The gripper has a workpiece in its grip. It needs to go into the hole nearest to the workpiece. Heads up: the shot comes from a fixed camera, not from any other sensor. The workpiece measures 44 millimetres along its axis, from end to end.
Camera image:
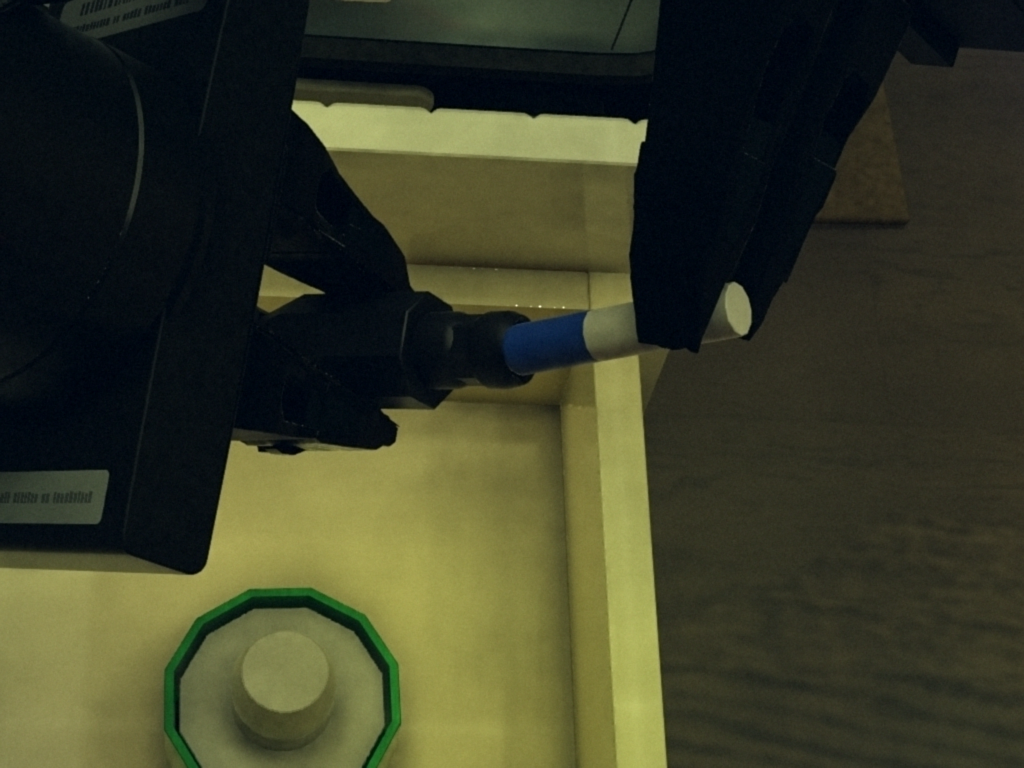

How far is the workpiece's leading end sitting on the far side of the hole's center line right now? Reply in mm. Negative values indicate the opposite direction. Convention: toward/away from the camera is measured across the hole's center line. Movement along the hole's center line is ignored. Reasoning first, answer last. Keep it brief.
Leading end at (514, 350), hole at (522, 350)
Gap along the axis ≈ 2.4 mm
Pushed straight in, it lands at (502, 351)
Its miss has a component of 20.4 px toward the camera
Scale that way ≈ 2.83 px/mm
Offset = 20.4 / 2.83 = 7.2 mm
So: -7.2
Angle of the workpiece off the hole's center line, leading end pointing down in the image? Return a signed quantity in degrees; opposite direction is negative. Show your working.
Leading end at (514, 350)
30 mm back along its center line: (664, 322)
If it were straight, that would be at (671, 350)
The difference has a component of 27.3 px up in the image
At about 6.05 px/mm, that's 27.3 / 6.05 = 4.5 mm
Its tail end leans asin(4.5 / 30) = 9° that way, so its leading end points down in the image
So: +9
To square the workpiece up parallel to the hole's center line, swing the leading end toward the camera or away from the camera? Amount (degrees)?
toward, 4 degrees
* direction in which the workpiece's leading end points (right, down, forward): [-0.82, 0.14, 0.55]
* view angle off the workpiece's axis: 57 degrees
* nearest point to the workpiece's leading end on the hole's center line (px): (534, 350)
